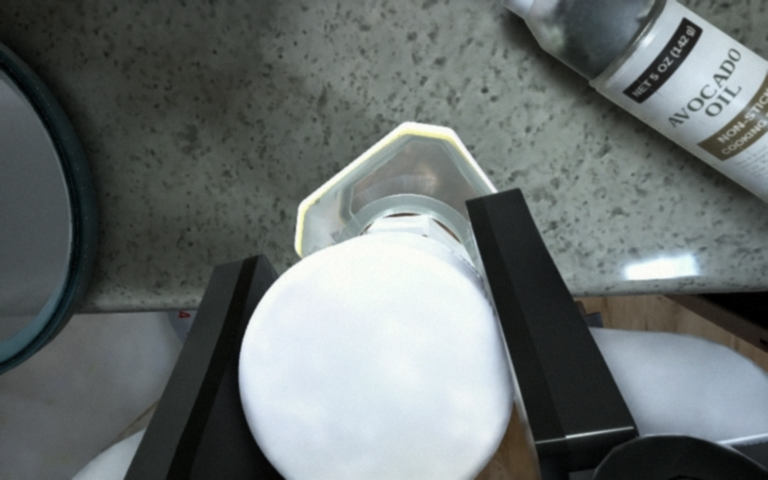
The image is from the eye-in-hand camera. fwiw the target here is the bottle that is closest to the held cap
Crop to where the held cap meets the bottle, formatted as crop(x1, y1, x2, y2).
crop(210, 90, 600, 480)
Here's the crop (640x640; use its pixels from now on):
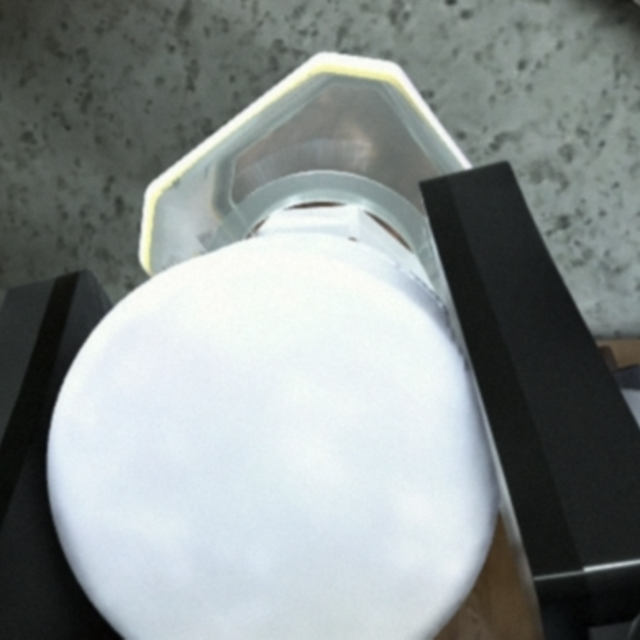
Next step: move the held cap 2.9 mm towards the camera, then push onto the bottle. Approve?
Not yet. Swing the held cap's back end 4° right and 7° away from the camera, pivoting on its leading end. Then make that move, and guide it straight on.
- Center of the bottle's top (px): [316, 343]
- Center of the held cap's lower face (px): [301, 401]
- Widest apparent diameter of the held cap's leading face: 344 px
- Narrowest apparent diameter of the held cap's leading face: 330 px
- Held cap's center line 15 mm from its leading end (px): [277, 447]
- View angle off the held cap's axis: 15°
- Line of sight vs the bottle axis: 17°
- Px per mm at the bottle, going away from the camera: 9.3
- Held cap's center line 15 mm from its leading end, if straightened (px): [288, 475]
